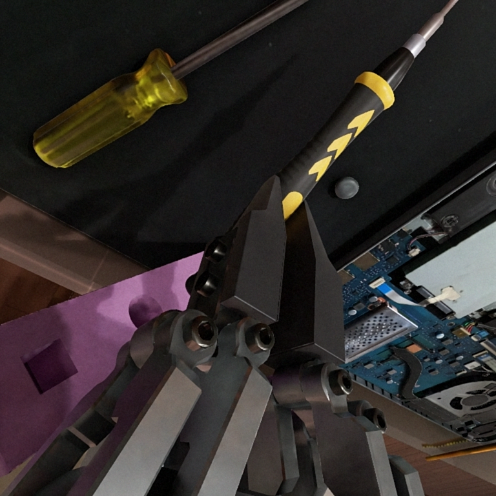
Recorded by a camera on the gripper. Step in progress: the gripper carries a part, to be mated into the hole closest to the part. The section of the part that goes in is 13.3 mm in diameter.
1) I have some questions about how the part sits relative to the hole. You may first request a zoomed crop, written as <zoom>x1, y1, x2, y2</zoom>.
<zoom>110, 250, 220, 360</zoom>
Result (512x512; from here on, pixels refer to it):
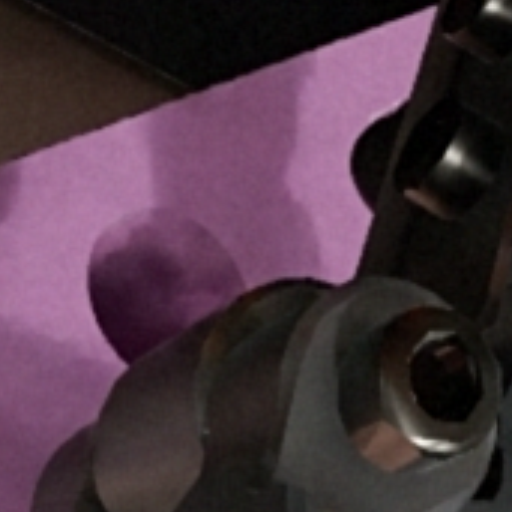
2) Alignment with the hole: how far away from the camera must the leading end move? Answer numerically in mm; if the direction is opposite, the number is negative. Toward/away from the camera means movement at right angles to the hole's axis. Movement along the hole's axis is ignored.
-1
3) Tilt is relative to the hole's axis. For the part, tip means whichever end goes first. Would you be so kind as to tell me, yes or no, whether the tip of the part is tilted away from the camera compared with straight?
No
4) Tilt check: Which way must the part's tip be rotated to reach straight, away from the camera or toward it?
The tip must be rotated 12.0° away from the camera.
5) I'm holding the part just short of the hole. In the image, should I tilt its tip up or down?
Up
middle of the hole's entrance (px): [172, 296]
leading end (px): [397, 207]
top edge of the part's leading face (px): [347, 158]
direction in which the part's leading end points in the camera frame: [-0.65, 0.73, 0.23]
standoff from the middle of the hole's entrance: 27 mm
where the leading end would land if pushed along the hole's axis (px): [199, 328]
